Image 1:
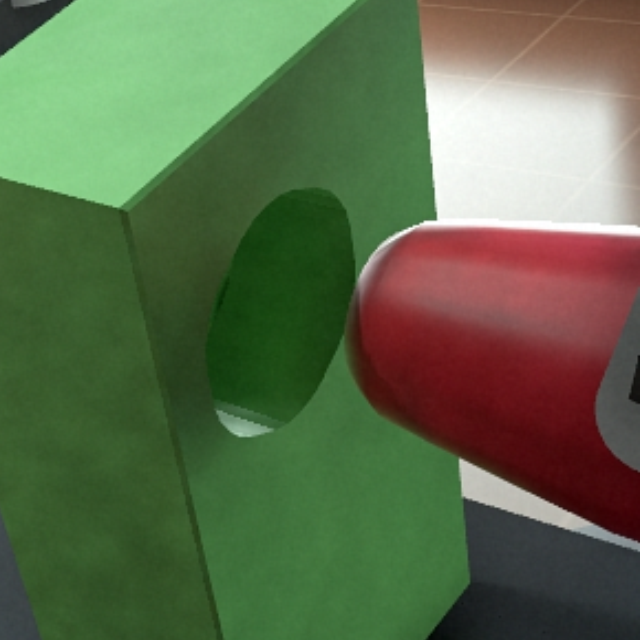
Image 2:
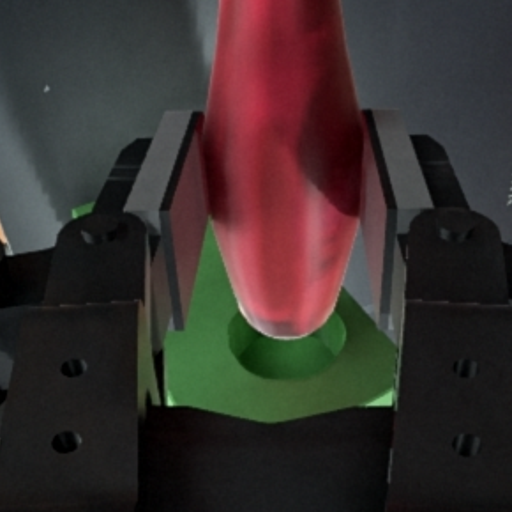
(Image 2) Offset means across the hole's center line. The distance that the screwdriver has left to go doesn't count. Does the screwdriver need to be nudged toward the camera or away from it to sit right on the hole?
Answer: Away from it
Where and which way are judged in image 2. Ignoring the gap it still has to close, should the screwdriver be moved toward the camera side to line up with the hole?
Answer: No
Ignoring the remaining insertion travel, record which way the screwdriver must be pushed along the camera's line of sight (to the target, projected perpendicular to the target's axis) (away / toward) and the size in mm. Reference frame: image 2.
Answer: Away, 3.3 mm
